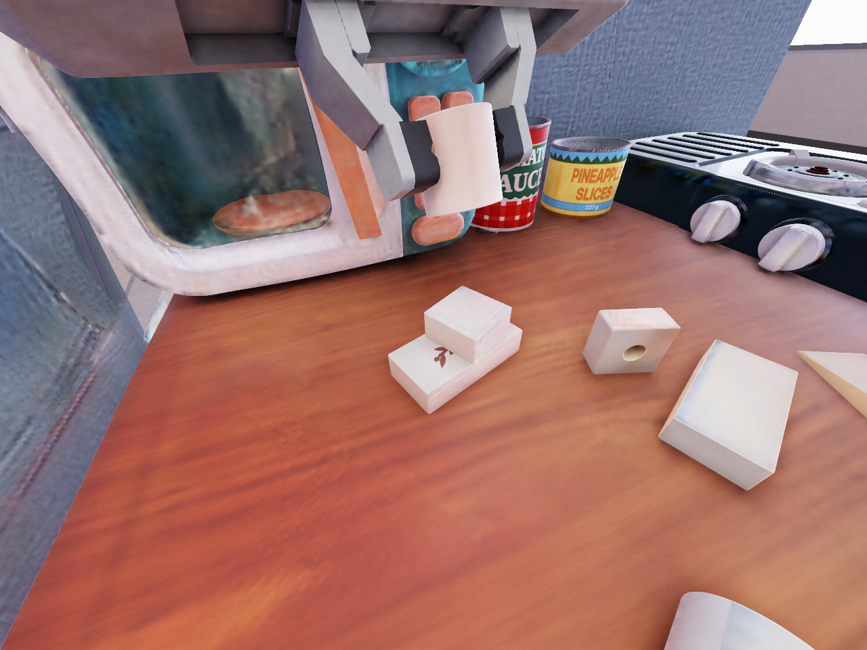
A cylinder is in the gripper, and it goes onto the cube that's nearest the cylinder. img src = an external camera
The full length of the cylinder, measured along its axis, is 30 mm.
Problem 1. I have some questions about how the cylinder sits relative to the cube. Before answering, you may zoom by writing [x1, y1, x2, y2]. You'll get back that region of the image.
[300, 100, 650, 450]
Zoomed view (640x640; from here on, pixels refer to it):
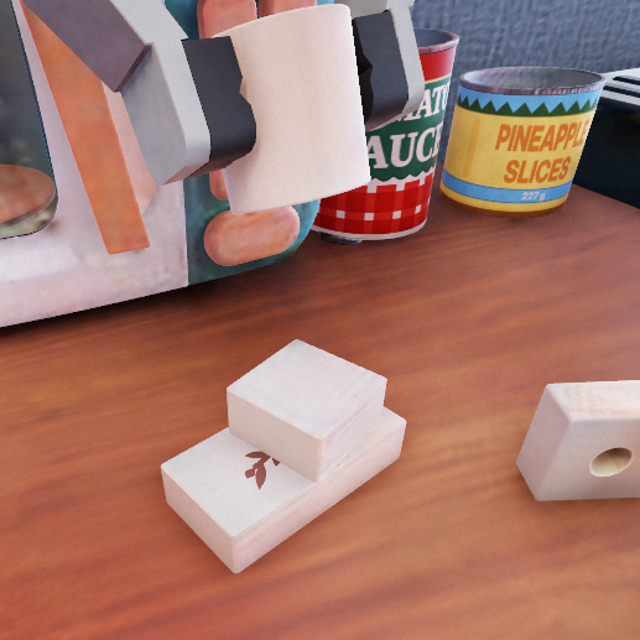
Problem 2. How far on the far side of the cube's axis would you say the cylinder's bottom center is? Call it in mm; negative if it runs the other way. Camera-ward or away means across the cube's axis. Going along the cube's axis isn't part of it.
3.3
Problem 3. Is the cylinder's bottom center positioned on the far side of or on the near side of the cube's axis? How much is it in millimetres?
3.3 mm to the far side
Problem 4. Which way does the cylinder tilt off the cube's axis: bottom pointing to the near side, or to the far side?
near side
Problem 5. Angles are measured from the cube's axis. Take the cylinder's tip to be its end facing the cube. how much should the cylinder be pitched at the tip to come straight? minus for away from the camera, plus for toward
-15°
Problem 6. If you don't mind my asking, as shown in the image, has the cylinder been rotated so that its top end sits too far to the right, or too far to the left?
Its top end sits 12° too far to the left.
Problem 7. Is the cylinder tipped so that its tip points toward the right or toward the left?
Its tip points toward the right.
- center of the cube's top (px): (307, 382)
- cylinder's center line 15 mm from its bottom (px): (286, 117)
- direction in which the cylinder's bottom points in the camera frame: [0.22, 0.89, 0.40]
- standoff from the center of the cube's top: 45.9 mm
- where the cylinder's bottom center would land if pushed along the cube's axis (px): (293, 374)
